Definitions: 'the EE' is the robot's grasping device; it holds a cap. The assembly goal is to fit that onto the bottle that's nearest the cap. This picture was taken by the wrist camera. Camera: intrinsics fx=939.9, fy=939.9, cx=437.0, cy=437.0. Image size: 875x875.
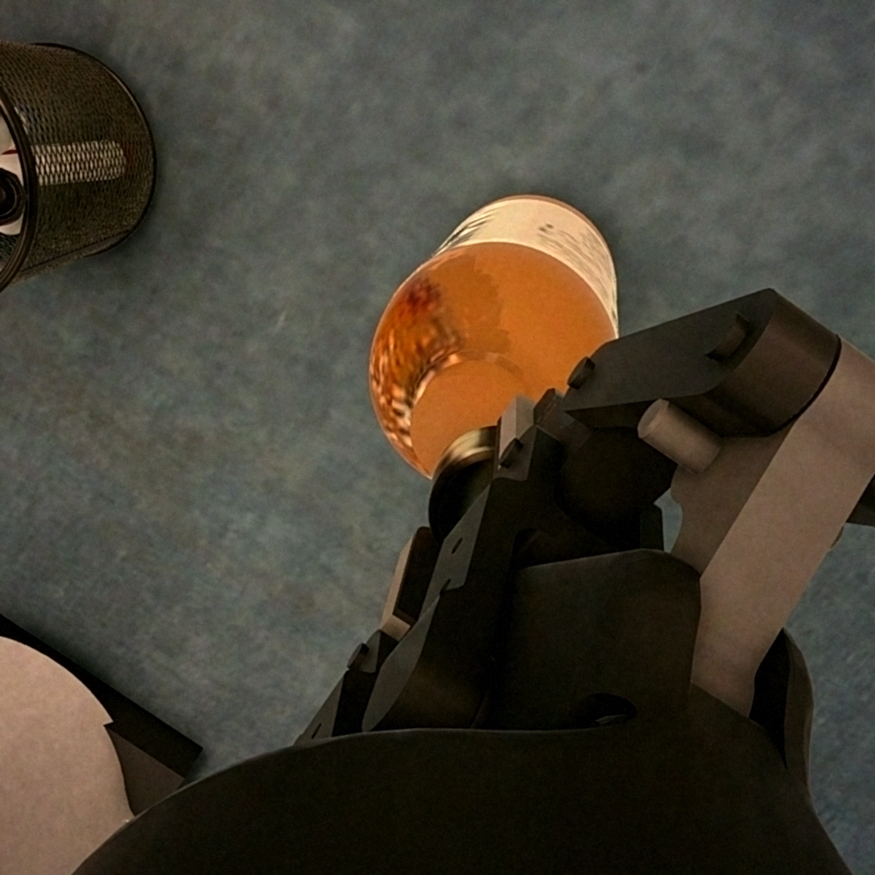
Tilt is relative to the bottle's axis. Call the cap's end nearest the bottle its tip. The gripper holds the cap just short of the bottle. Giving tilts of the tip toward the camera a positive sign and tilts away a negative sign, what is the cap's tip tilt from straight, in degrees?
-2°
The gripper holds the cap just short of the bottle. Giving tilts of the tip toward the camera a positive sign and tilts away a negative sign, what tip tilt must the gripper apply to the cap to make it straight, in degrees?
+2°
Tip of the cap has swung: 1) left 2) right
1
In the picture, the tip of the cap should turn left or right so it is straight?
right
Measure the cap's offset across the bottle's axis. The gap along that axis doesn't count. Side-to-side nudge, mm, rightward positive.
-10 mm
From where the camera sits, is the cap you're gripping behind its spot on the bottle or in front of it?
Behind
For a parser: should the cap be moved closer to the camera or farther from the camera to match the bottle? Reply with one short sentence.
It should be moved closer to the camera.
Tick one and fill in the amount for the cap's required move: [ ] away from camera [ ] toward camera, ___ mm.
Toward camera, 9 mm
